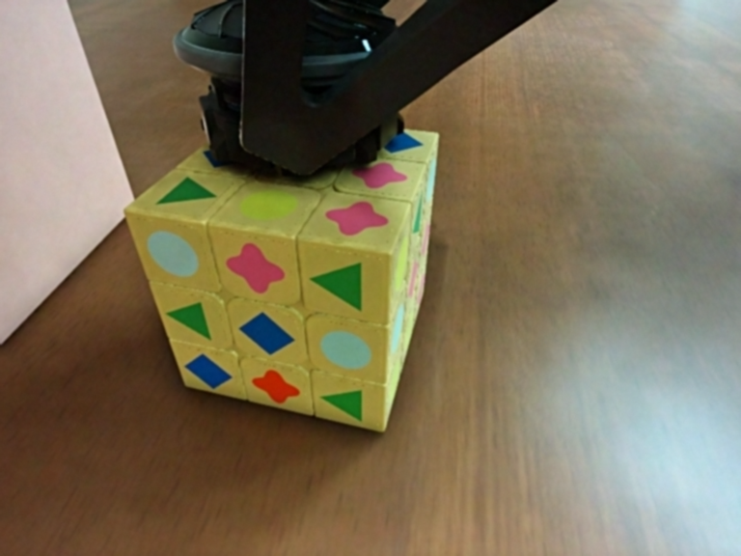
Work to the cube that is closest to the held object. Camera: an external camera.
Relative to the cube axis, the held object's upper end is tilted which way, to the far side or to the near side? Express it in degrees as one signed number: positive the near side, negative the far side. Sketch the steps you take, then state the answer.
Lower end at [303, 131]
10 mm back along its center line: [300, 91]
If it were straight, that would be at [300, 91]
The difference has a component of 0.0 px to the far side
At about 1.4 px/mm, that's 0.0 / 1.4 = 0.0 mm
Its upper end leans asin(0.0 / 10) = 0° that way
So: 0
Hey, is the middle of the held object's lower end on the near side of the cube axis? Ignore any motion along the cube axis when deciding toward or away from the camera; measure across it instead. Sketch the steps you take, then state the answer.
Lower end at [303, 131], cube at [301, 164]
Gap along the axis ≈ 2.0 mm
Pushed straight on, it lands at [304, 139]
Its miss has a component of 25.6 px to the far side
Scale that way ≈ 1.77 px/mm
Offset = 25.6 / 1.77 = 14.5 mm
So: No
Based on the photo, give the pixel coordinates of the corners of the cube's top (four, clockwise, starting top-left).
[118, 208], [244, 109], [440, 131], [393, 253]
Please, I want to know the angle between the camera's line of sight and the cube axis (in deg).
64
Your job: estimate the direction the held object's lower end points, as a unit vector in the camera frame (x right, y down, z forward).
[0.00, 0.78, 0.63]
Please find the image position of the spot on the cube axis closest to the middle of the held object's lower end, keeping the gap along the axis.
[301, 156]
